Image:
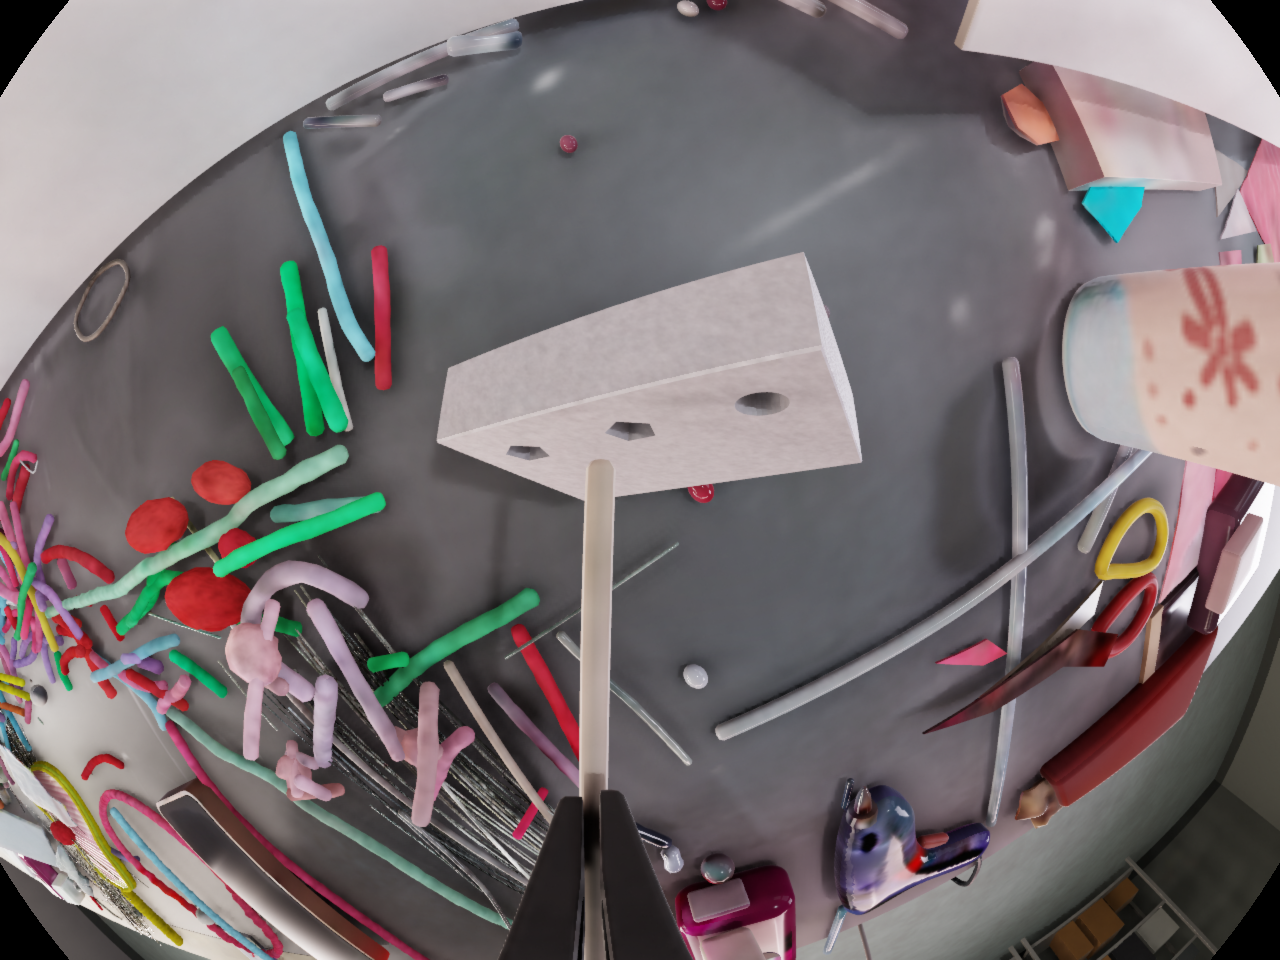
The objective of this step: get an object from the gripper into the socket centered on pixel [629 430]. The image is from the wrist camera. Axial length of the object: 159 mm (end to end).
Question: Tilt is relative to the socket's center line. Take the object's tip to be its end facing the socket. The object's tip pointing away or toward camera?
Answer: toward
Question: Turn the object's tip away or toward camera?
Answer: away
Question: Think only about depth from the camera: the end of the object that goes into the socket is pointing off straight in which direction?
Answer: Toward the camera
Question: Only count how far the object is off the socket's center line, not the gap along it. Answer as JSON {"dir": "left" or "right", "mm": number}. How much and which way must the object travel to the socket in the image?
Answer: {"dir": "right", "mm": 5}
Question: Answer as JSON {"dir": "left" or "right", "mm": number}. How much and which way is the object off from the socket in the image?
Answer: {"dir": "left", "mm": 5}
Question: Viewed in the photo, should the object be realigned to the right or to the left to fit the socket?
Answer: Right
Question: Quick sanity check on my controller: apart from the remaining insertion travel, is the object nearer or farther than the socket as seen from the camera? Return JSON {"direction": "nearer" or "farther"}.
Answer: {"direction": "nearer"}
